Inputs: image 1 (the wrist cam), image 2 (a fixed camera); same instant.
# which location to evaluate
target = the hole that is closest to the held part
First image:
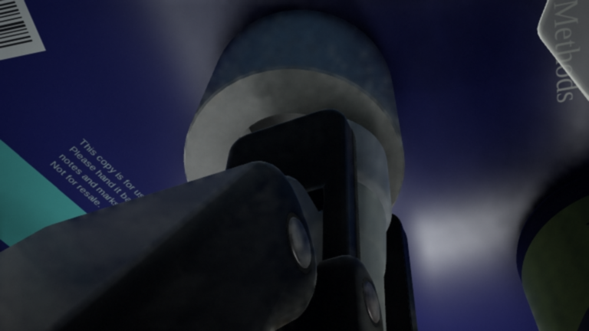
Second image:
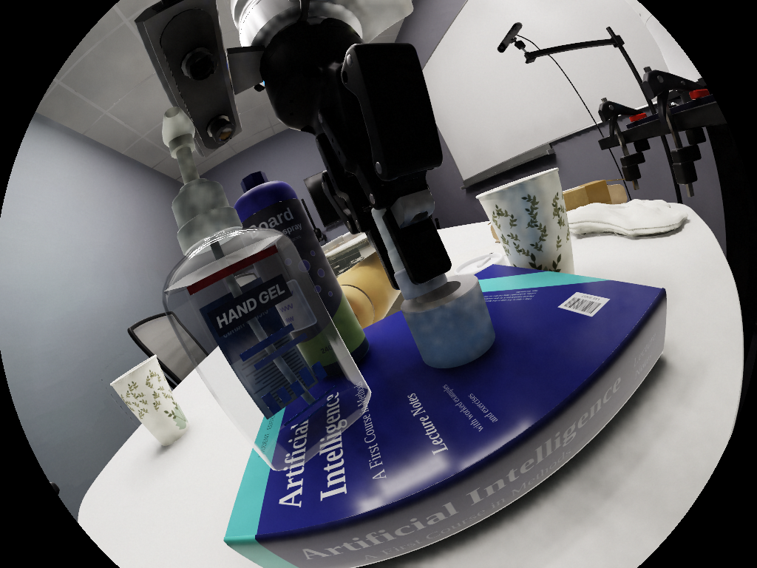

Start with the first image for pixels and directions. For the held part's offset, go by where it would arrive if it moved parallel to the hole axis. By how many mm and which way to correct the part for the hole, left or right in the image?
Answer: 5.7 mm left

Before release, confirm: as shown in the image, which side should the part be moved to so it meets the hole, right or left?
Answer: Left

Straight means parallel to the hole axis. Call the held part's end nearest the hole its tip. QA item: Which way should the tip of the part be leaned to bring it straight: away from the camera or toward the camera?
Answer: The tip should be leaned 9.8° away from the camera.

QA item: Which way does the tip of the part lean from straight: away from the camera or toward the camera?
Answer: The tip leans 9.8° toward the camera.

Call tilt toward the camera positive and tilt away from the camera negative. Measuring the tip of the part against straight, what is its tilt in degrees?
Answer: +9.8°

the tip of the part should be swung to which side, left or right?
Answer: right

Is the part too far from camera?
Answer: No
